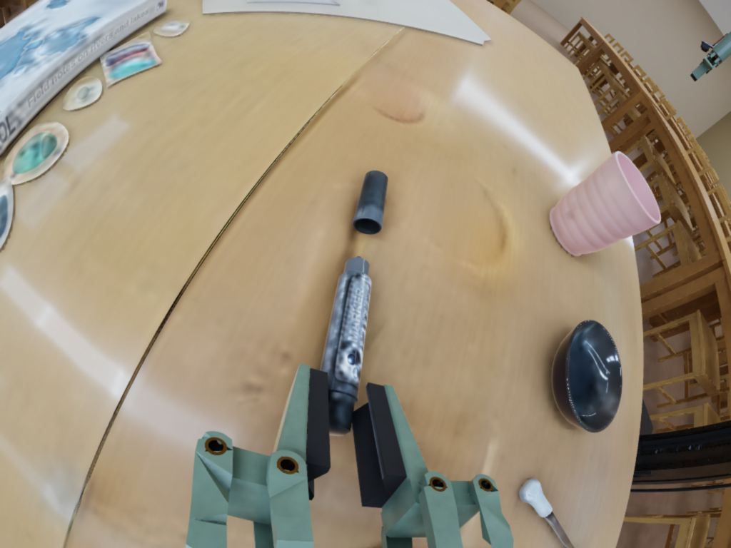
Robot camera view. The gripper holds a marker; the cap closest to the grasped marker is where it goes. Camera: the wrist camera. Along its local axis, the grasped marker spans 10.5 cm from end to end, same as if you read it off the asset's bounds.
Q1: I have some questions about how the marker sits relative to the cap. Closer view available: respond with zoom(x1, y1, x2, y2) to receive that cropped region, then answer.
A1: zoom(250, 180, 440, 370)
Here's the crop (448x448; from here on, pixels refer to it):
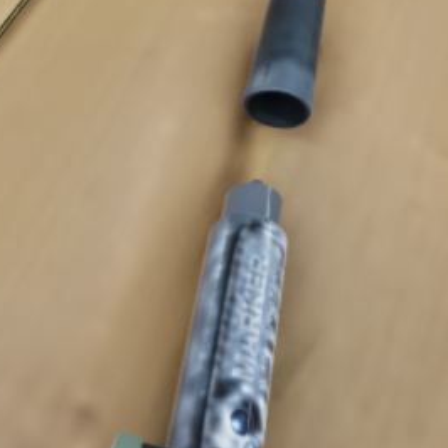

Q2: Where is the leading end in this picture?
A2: (257, 181)

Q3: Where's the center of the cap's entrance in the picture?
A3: (277, 109)

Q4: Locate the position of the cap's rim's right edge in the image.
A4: (306, 115)

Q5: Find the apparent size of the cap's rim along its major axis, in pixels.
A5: 60 px

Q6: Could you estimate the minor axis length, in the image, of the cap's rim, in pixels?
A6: 33 px

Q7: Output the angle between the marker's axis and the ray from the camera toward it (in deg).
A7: 46°

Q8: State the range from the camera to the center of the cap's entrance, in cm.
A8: 21.0 cm

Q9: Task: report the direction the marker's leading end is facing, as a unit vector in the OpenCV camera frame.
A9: [0.10, -0.75, 0.65]

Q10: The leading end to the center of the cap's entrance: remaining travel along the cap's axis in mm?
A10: 21.9 mm

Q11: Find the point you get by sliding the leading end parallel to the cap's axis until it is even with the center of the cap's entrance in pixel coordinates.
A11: (270, 112)

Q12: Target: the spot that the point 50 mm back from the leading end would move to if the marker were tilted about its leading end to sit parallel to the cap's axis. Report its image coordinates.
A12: (222, 367)

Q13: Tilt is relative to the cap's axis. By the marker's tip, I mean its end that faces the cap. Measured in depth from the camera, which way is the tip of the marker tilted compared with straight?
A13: Away from the camera

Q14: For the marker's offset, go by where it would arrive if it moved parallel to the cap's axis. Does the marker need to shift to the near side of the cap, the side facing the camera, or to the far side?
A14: near

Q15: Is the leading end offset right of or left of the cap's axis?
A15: left

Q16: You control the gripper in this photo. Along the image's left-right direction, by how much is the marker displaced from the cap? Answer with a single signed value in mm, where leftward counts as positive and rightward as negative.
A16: +1.5 mm

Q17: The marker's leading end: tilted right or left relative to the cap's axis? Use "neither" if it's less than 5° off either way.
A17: neither
